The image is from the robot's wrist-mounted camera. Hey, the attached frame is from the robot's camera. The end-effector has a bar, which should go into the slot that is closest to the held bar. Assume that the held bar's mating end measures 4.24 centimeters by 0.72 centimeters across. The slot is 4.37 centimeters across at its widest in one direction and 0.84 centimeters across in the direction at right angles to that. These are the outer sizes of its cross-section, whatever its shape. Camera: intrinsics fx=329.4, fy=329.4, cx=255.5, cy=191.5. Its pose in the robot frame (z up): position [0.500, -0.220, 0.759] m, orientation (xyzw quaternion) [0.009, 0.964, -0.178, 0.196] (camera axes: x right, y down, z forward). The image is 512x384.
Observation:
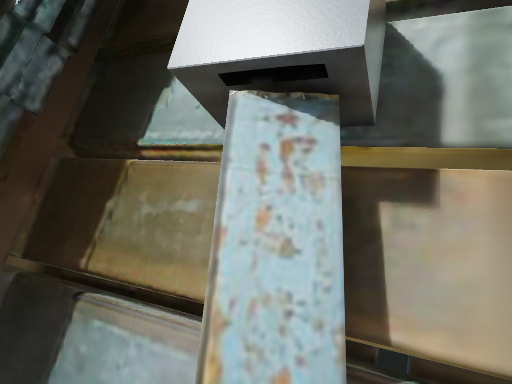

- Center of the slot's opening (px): (270, 75)
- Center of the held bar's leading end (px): (283, 95)
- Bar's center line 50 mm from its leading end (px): (277, 215)
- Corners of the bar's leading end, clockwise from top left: (229, 88), (339, 91), (335, 102), (231, 99)
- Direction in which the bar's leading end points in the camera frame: [0.07, -0.93, 0.36]
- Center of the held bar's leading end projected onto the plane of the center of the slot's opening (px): (285, 86)
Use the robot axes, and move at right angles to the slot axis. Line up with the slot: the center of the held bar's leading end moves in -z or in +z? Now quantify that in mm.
+z, 8 mm
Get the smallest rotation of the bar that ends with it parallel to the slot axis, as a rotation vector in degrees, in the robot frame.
[-1, 0, -9]
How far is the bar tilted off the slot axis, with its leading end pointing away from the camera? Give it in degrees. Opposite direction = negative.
+5
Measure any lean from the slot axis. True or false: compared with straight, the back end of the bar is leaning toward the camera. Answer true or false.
true
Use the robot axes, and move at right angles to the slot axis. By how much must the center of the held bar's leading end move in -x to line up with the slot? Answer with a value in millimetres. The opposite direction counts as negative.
-4
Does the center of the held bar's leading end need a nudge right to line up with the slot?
No
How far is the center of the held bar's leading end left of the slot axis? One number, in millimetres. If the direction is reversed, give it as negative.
-7
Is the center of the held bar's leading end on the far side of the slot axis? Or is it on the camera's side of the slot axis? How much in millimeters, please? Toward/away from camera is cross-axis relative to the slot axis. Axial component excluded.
Far side, 5 mm
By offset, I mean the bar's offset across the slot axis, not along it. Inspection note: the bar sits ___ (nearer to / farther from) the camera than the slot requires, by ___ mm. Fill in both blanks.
Farther from, 5 mm
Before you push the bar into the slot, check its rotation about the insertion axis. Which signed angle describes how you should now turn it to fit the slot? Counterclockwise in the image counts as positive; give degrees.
+20°
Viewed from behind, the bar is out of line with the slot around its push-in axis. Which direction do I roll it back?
Counterclockwise
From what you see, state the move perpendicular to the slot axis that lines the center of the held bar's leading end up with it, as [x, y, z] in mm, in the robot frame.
[3.6, -0.6, 7.7]
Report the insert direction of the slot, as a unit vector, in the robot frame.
[-0.16, -0.99, 0.00]
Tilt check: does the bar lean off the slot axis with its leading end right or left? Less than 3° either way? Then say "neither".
Left
